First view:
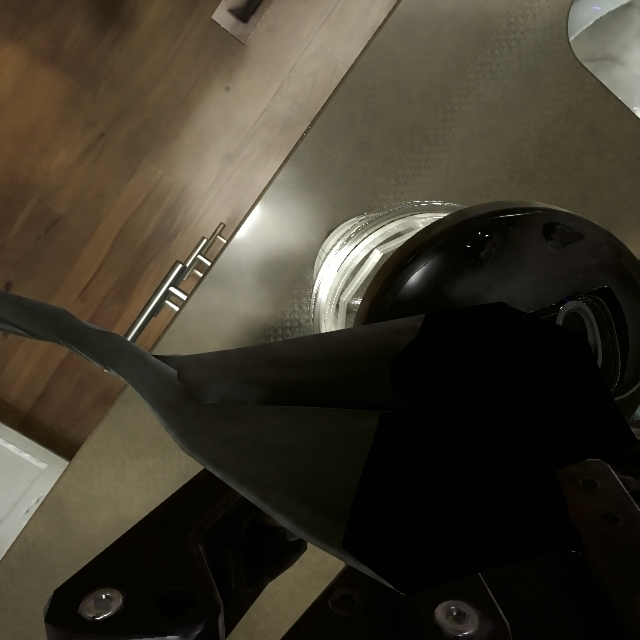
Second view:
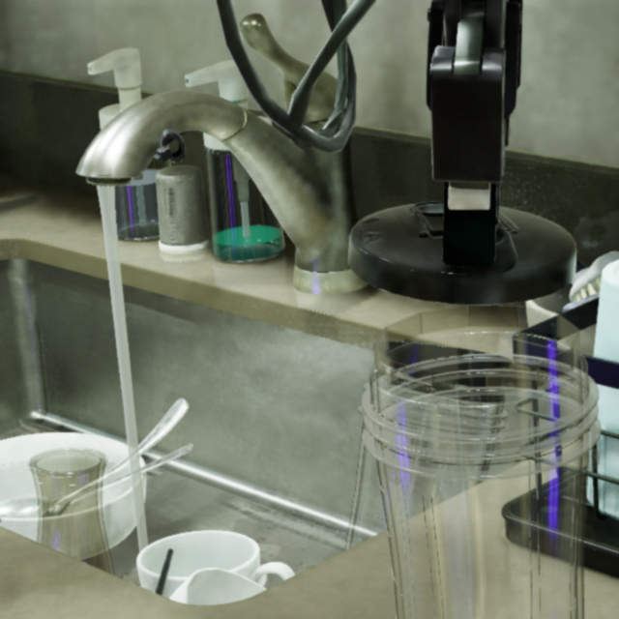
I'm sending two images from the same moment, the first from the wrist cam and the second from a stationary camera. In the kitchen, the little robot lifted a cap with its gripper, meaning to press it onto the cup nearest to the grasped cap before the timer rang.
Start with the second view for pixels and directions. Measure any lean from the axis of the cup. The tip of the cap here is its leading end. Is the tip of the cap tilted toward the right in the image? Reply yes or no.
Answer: no

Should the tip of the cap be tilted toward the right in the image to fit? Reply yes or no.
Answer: yes

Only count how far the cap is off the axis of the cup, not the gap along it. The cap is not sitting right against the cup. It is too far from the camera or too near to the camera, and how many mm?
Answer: Too far from the camera, by 5.3 mm.

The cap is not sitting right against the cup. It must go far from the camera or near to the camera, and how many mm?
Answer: Near to the camera, by 5.3 mm.

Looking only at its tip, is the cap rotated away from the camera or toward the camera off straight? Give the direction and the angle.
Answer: Away from the camera, 2°

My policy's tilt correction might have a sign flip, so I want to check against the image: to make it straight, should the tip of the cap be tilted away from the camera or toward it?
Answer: The tip should be tilted toward the camera.
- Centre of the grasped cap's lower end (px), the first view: [495, 348]
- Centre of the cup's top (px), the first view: [450, 340]
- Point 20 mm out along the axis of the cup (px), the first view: [468, 355]
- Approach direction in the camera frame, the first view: [-0.09, -0.23, 0.97]
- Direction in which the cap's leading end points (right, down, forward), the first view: [-0.07, -0.33, 0.94]
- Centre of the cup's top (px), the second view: [476, 337]
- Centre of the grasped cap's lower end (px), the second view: [461, 265]
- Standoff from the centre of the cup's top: 31.3 mm
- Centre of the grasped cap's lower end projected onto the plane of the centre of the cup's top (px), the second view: [464, 333]
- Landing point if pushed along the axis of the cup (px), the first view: [463, 326]

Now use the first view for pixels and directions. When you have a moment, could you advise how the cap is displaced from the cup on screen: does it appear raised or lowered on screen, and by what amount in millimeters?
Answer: Raised, 5.5 mm
